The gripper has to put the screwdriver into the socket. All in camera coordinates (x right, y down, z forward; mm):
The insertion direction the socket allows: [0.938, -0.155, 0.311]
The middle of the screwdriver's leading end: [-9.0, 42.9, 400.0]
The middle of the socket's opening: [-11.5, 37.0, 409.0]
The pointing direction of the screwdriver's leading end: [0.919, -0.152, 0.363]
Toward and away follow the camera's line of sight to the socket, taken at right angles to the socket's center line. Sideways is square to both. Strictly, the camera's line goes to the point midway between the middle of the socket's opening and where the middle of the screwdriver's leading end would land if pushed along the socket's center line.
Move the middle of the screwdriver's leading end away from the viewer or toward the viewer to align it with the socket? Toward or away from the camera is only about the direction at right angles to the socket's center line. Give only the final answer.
away
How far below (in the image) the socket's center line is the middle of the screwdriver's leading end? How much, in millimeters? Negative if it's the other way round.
7
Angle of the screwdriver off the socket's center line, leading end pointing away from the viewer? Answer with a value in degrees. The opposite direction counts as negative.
3
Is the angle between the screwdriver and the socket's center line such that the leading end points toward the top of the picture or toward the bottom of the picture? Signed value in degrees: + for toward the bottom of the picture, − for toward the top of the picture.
0
